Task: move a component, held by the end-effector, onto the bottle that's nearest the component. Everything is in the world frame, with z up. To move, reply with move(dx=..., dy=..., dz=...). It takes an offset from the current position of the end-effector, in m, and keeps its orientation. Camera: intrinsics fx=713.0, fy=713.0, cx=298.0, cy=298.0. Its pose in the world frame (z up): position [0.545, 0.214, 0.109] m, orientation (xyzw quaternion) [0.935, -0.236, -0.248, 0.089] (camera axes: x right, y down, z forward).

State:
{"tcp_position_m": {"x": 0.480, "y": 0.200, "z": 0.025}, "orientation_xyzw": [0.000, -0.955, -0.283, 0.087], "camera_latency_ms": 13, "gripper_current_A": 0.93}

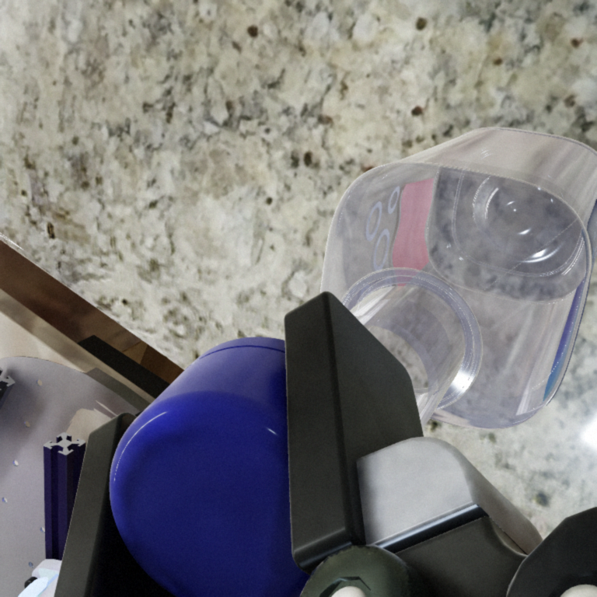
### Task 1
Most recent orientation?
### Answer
[0.000, -0.955, -0.283, 0.087]

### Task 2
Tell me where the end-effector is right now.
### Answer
{"x": 0.480, "y": 0.200, "z": 0.025}

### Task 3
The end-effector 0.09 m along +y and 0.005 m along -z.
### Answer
move(dx=0.000, dy=0.090, dz=-0.005)
